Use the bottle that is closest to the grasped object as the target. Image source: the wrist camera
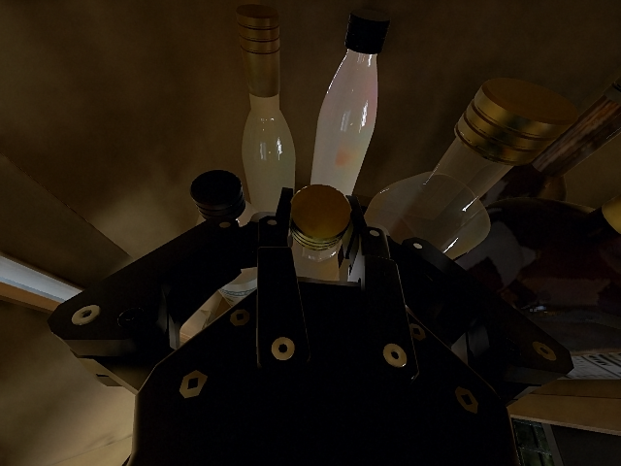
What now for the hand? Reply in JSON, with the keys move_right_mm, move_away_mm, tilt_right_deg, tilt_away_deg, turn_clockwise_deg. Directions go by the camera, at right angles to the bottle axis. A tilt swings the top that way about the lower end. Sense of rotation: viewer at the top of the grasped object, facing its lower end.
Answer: {"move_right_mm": 2.1, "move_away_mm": -0.4, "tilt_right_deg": -2, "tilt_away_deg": 11, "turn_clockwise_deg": 0}

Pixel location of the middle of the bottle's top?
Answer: (319, 231)

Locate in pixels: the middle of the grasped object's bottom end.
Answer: (317, 223)

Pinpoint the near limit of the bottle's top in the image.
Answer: (314, 253)

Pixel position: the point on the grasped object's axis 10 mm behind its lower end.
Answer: (319, 216)

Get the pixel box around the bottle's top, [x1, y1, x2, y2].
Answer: [293, 211, 344, 253]

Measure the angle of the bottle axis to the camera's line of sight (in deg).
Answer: 35

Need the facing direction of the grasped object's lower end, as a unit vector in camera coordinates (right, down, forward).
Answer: [-0.09, 0.38, 0.92]

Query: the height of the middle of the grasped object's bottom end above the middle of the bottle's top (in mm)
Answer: 6

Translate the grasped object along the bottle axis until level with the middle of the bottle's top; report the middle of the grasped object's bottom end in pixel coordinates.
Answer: (315, 229)

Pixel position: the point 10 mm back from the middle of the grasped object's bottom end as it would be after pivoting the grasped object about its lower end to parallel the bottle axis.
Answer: (319, 213)
